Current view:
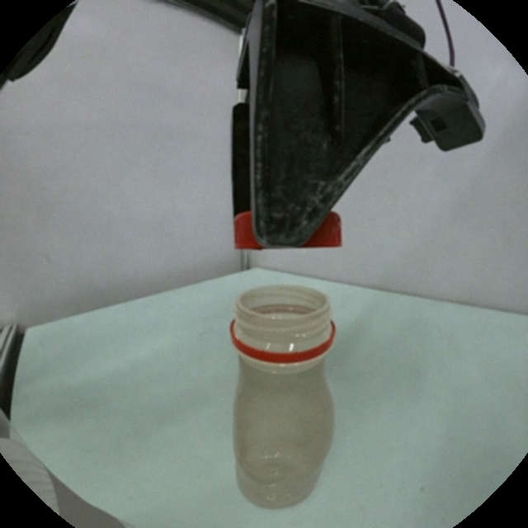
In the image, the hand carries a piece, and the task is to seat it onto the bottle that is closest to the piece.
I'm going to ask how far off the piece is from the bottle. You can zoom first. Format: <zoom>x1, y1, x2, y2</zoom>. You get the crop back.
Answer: <zoom>180, 200, 360, 380</zoom>
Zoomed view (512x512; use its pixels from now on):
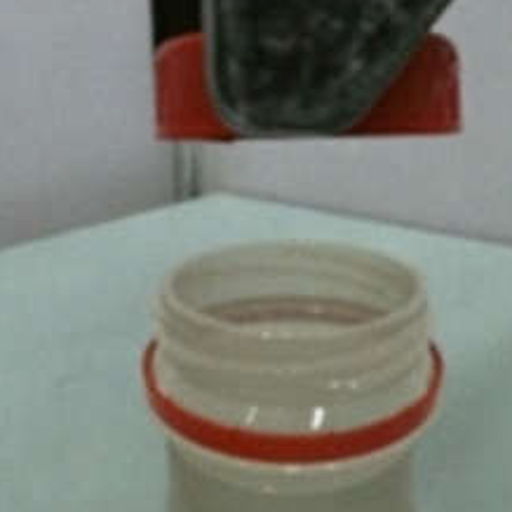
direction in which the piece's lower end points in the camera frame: [0.03, 1.00, 0.09]

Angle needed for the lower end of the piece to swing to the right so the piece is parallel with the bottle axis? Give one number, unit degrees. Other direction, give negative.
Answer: -2

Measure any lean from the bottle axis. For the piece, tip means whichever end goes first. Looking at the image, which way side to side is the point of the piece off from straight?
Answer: Right

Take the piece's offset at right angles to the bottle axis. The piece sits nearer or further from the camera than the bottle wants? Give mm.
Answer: Further, 6.3 mm.
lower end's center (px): (308, 135)

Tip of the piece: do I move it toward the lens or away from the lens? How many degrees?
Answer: Away from the lens, 7°

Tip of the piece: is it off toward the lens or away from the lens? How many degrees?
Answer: Toward the lens, 7°
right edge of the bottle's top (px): (428, 278)
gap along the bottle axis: 17.5 mm
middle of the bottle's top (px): (294, 277)
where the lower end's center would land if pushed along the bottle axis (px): (307, 262)
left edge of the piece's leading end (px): (158, 139)
